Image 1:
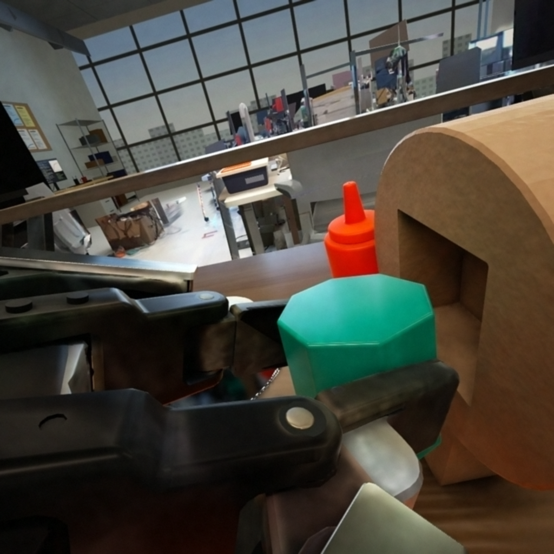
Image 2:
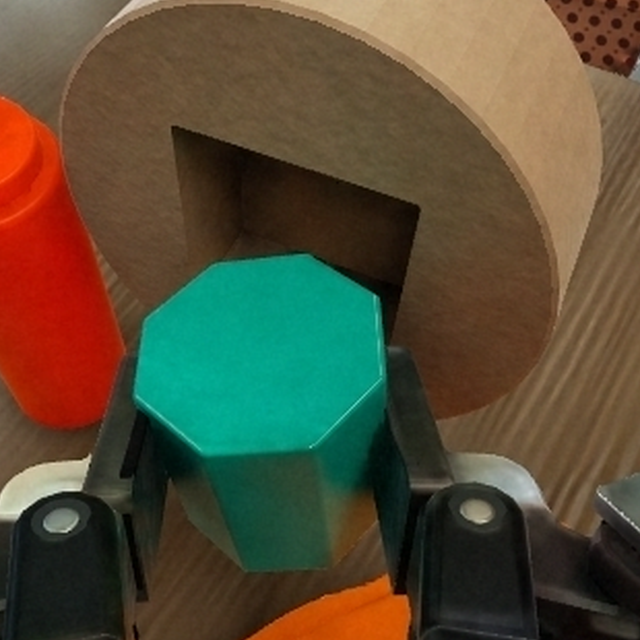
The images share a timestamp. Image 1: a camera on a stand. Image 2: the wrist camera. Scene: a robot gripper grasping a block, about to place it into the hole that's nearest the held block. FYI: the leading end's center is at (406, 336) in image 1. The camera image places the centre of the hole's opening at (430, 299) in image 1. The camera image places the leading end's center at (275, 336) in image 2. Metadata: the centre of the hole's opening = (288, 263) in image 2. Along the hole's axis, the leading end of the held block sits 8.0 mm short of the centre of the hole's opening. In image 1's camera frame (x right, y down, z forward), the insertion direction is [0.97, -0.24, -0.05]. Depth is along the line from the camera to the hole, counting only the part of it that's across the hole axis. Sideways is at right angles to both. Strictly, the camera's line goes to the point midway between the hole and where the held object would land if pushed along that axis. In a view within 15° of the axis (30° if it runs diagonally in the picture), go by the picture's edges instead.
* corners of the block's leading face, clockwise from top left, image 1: (376, 271), (430, 285), (436, 402), (389, 373)
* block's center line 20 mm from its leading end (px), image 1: (358, 366)
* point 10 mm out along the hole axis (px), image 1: (397, 306)
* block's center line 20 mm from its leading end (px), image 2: (278, 425)
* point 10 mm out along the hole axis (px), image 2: (264, 303)
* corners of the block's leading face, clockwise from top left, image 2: (204, 262), (315, 250), (331, 395), (243, 404)
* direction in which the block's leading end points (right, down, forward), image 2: [-0.04, -0.81, 0.58]
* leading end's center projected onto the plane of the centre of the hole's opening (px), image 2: (292, 306)
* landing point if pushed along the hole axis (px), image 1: (431, 330)

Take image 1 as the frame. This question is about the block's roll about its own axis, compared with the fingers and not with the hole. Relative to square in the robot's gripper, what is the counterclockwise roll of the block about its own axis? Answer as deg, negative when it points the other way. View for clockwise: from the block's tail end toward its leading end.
7

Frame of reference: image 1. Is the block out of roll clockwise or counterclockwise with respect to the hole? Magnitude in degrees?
8 degrees counterclockwise

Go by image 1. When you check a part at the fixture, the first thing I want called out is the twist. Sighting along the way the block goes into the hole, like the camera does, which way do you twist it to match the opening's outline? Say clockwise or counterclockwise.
clockwise

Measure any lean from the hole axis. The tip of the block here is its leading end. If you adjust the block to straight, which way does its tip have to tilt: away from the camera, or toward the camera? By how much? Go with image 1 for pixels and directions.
Toward the camera, 23 degrees

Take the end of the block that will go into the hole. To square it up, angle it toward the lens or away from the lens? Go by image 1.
Toward the lens

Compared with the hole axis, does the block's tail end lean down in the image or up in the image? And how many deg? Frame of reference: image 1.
14 degrees down

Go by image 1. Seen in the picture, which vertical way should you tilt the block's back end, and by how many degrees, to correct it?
Up, 14°

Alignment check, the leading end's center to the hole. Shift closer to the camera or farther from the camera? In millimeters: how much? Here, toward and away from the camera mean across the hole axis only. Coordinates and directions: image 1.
7 mm closer

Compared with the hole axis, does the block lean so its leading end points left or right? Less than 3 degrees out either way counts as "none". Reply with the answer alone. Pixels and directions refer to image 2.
left

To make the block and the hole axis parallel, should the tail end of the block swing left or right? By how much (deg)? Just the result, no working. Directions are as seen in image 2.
23 degrees left
